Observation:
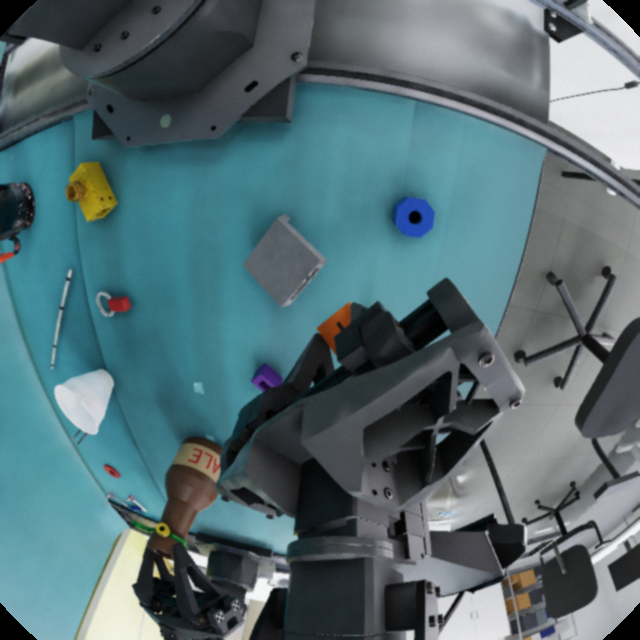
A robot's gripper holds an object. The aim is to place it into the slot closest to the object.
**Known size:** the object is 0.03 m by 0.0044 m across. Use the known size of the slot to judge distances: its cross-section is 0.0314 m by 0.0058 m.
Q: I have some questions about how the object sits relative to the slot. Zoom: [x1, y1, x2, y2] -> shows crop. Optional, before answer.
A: [270, 270, 370, 370]
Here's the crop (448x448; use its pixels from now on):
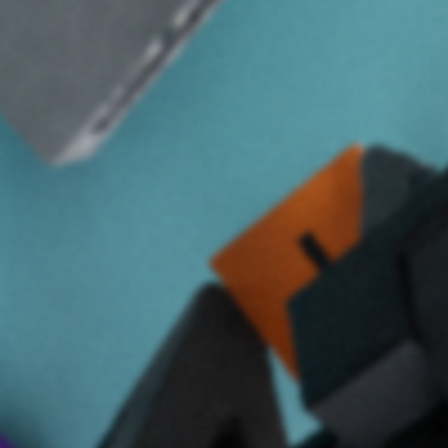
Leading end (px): x=282, y=202
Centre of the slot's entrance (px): x=154, y=63
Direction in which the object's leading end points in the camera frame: [-0.59, -0.79, 0.14]
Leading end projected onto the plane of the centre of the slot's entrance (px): x=151, y=66
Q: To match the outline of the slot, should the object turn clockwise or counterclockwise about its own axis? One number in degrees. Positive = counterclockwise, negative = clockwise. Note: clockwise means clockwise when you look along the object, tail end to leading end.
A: 8
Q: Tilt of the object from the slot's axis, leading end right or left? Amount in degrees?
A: Right, 7°
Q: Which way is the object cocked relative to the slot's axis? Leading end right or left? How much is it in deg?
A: Right, 7°
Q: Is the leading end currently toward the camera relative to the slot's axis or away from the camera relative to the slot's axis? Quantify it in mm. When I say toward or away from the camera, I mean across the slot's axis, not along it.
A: Unclear from this view: somewhere between 2.0 mm toward and 9.0 mm away. I'd look again from closer, or from another side.
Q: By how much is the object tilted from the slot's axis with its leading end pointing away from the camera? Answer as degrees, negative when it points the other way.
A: 0
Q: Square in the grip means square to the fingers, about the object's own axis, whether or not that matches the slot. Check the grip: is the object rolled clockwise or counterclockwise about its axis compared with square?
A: Clockwise
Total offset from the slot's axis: 0.7 mm
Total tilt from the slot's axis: 7°
